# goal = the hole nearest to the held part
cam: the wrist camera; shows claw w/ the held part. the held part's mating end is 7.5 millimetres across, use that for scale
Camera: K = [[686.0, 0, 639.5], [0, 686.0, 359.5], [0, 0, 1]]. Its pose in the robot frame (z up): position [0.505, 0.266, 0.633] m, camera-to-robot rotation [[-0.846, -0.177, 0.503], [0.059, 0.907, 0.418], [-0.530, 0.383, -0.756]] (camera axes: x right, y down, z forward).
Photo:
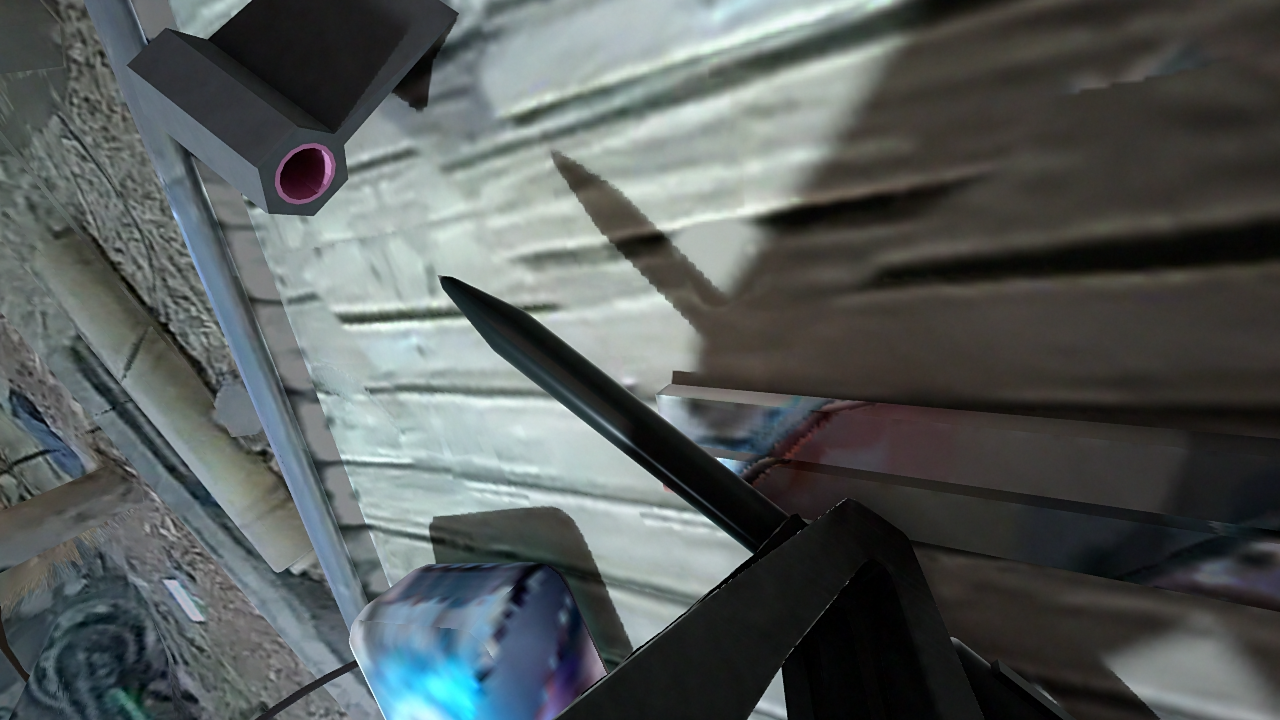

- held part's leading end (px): [437, 275]
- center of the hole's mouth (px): [306, 174]
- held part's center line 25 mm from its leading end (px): [568, 376]
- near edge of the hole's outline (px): [287, 159]
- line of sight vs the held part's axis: 68°
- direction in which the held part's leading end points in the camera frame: [-0.79, -0.61, 0.08]
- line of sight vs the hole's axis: 46°
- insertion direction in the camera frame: [-0.78, -0.57, 0.26]

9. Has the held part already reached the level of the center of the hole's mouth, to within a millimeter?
no
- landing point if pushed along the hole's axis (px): [308, 175]
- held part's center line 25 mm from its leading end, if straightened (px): [562, 371]

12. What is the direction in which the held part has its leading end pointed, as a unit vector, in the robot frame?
[0.82, -0.56, 0.13]

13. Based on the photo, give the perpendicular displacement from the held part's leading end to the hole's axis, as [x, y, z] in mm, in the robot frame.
[-0.1, -0.2, 0.3]

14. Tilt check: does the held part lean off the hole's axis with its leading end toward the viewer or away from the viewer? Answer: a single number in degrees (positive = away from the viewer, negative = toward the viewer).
-10

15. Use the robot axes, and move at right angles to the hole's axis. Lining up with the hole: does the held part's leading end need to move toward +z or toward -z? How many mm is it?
+z, 0.3 mm

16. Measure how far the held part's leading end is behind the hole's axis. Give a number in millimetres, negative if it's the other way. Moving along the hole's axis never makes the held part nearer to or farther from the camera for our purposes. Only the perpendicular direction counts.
+0.4

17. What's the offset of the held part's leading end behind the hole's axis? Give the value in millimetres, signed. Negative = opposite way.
+0.4
